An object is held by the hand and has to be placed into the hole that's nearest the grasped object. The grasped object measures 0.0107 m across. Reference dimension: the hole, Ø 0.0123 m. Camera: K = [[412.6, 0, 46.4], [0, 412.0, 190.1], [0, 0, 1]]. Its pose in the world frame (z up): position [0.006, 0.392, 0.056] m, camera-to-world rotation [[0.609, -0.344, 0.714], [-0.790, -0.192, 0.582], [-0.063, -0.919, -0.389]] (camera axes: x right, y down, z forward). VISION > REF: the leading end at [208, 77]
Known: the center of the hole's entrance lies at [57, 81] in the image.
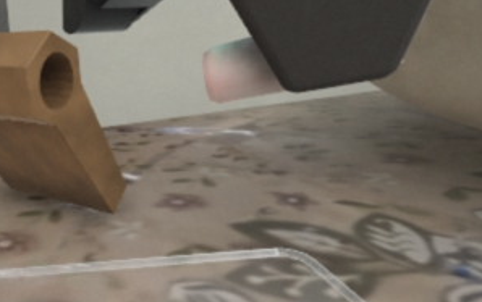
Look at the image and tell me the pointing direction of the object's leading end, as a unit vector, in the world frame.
[-0.18, 0.95, -0.24]
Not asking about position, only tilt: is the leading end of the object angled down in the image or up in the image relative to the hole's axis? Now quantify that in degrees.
15° down
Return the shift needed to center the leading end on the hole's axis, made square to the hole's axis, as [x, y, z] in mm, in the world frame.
[-9.6, 0.0, -0.4]
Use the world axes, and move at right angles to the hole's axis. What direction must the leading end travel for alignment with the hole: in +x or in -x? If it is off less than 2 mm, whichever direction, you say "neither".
-x
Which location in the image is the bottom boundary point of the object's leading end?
[212, 105]
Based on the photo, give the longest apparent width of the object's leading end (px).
57
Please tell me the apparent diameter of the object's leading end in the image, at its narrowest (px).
9
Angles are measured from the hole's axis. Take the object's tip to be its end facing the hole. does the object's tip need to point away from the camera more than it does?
yes
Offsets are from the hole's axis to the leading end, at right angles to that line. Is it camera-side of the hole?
No.
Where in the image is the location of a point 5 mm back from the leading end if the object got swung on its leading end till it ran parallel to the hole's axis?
[235, 78]
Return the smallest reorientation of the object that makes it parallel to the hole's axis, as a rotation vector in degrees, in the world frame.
[14, 0, -10]
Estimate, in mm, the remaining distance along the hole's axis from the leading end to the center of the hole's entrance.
28.9 mm
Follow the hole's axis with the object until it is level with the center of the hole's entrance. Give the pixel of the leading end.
[81, 73]
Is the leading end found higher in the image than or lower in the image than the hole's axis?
Higher
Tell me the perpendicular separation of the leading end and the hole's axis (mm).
9.6
